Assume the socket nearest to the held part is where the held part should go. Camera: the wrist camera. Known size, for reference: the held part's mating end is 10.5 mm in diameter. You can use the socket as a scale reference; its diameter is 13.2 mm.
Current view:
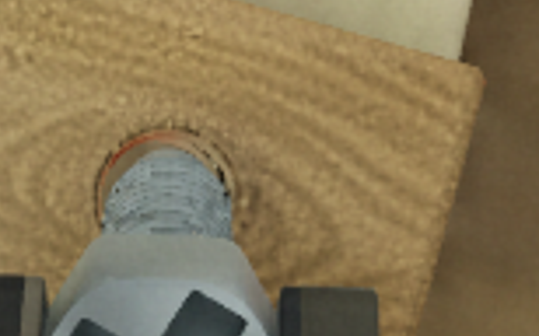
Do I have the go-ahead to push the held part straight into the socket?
No. Swing the held part's rear end 18.7° toward the top of the picture, pivoting on its leading end. Then slide it straight in.
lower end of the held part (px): [169, 191]
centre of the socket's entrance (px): [167, 199]
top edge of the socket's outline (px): [167, 129]
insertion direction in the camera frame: [-0.02, 0.01, 1.00]
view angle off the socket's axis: 3.2°
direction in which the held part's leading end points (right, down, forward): [0.01, -0.31, 0.95]
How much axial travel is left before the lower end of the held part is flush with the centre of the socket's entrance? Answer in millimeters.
Can't tell exactly when looking along the axis: probably 0 to 16 mm. A side view would help.
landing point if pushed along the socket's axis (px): [167, 195]
